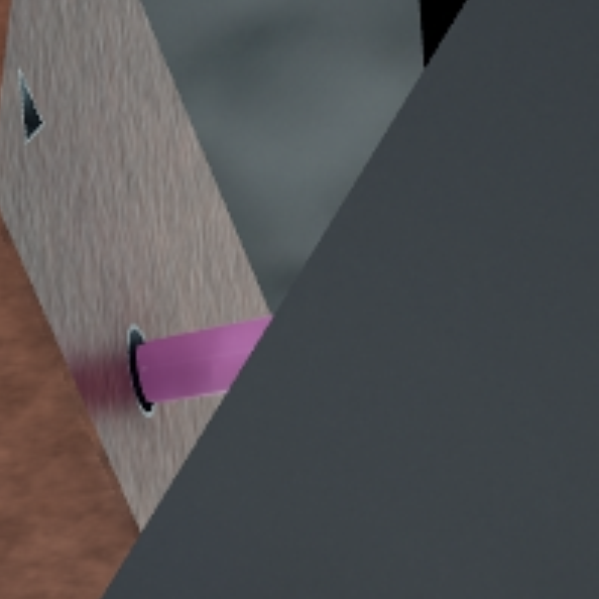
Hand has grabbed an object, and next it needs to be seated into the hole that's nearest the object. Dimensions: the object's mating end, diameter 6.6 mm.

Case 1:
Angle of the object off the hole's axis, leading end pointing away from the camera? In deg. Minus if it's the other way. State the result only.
-5
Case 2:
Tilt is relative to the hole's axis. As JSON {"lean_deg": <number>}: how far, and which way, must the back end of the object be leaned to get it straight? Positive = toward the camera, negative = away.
{"lean_deg": 5}
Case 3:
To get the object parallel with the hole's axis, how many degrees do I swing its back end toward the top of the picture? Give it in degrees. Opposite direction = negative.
0
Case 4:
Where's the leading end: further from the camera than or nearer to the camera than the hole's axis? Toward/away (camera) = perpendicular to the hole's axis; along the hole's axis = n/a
Nearer
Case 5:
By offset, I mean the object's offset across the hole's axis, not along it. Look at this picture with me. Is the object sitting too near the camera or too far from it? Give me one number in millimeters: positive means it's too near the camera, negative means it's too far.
+3 mm
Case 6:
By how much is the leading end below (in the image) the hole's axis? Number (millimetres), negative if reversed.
0
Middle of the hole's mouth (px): (141, 370)
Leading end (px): (143, 373)
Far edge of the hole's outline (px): (152, 369)
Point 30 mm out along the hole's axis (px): (481, 311)
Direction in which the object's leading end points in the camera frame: [-0.97, 0.18, 0.18]
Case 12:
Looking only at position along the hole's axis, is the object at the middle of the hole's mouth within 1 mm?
Yes
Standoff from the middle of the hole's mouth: 1 mm
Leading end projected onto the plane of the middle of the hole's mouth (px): (133, 375)
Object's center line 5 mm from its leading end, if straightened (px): (199, 363)
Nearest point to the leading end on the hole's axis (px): (150, 369)
